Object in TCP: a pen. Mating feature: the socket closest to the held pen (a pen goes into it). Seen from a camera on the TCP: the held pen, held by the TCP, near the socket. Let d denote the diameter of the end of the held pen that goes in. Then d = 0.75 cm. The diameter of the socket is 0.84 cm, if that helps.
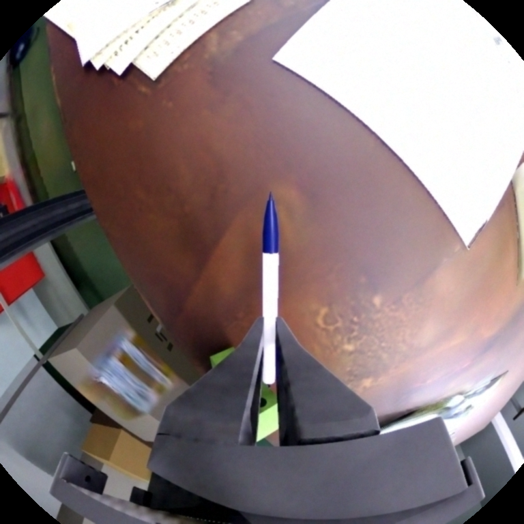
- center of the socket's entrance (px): (260, 402)
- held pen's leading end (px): (268, 380)
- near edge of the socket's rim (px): (260, 407)
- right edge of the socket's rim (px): (266, 402)
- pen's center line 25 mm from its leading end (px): (269, 348)
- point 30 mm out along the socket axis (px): (260, 379)
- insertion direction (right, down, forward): [0.01, 0.91, 0.42]
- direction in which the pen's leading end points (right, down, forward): [0.00, 0.97, 0.25]
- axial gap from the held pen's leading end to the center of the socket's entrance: 2.92 cm
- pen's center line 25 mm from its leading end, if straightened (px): (269, 353)
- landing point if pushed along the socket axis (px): (268, 402)
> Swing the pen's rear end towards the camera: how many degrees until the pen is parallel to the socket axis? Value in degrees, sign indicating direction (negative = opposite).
11
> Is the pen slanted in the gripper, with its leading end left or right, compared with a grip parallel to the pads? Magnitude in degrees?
0°
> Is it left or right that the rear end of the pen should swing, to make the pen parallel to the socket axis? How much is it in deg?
0°
